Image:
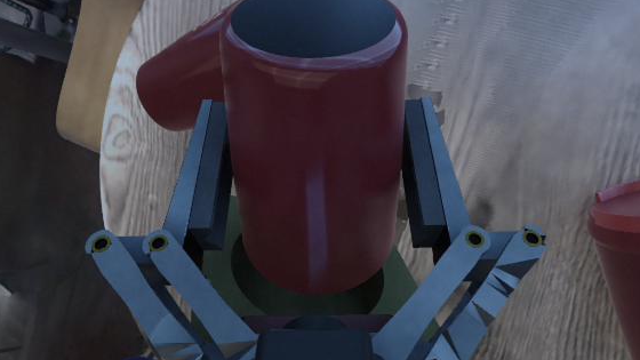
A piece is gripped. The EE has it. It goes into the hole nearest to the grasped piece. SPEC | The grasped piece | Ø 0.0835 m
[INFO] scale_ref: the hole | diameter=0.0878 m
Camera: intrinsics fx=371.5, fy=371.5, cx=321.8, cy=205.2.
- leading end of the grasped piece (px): (318, 224)
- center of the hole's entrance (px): (309, 261)
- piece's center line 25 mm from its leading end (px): (317, 195)
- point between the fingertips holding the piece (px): (316, 96)
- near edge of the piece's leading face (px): (303, 293)
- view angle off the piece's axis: 36°
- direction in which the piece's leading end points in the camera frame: [0.01, 0.63, 0.78]
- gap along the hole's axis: 21.4 mm
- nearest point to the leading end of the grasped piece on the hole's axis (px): (317, 233)
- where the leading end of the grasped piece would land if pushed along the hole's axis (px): (310, 251)
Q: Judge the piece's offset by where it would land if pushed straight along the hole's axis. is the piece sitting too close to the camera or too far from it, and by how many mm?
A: too far from the camera, 7.9 mm
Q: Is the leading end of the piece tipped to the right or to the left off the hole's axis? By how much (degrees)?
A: 10° right
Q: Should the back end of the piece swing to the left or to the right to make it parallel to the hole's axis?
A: right
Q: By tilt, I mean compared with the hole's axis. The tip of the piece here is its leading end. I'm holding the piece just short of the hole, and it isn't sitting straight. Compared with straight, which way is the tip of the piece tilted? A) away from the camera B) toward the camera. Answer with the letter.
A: A
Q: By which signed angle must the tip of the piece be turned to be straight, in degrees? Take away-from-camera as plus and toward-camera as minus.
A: -16°
